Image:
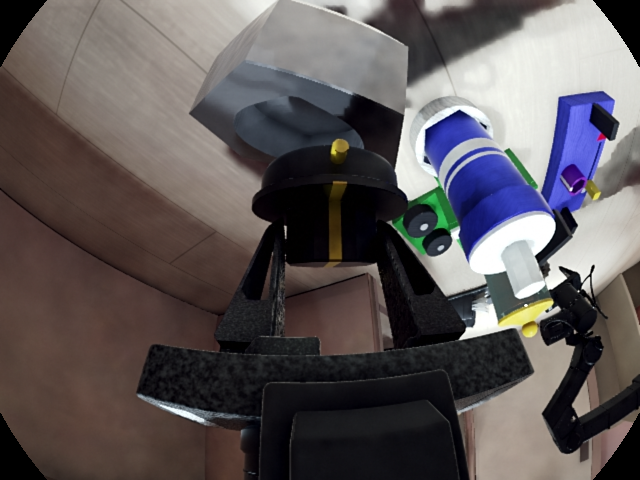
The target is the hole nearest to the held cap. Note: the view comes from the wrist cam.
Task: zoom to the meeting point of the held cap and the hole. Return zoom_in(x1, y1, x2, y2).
zoom_in(150, 70, 490, 410)
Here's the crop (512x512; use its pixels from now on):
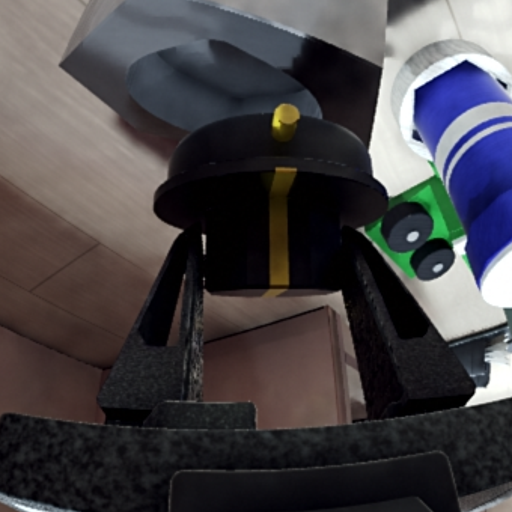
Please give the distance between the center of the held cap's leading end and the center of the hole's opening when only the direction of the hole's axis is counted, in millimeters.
23.1 mm
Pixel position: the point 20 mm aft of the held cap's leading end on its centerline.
(271, 215)
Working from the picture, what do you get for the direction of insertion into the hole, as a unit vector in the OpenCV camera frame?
[0.20, -0.98, 0.07]
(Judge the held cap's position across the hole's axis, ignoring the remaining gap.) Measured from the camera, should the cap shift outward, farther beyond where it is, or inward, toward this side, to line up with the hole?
Outward
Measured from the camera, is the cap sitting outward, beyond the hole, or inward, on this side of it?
Inward
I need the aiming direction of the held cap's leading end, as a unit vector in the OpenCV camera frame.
[0.00, -0.99, 0.16]
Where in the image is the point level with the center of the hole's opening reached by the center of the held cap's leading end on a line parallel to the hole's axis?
(282, 103)
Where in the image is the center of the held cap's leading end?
(270, 161)
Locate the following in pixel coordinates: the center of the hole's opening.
(221, 105)
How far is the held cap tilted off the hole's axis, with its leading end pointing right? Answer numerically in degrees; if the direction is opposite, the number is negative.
-11
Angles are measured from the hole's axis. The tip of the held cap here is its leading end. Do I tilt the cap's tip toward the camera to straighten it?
Yes.
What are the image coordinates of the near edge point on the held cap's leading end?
(288, 111)
